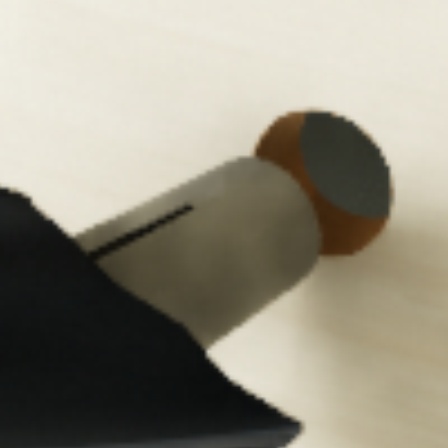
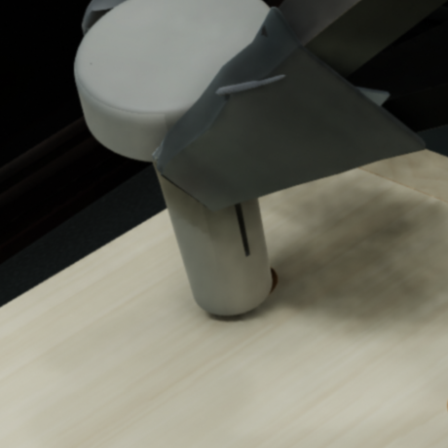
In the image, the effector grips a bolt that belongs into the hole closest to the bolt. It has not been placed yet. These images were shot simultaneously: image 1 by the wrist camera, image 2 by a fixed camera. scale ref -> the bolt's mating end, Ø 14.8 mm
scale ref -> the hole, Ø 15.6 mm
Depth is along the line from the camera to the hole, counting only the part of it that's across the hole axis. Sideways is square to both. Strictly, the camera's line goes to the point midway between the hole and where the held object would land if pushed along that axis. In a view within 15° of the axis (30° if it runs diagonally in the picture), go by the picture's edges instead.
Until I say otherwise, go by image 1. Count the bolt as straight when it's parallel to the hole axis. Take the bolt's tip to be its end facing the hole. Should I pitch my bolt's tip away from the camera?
Yes.
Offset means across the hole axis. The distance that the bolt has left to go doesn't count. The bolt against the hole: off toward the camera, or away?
away
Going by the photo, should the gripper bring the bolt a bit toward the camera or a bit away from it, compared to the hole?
A bit toward the camera, 6 mm.
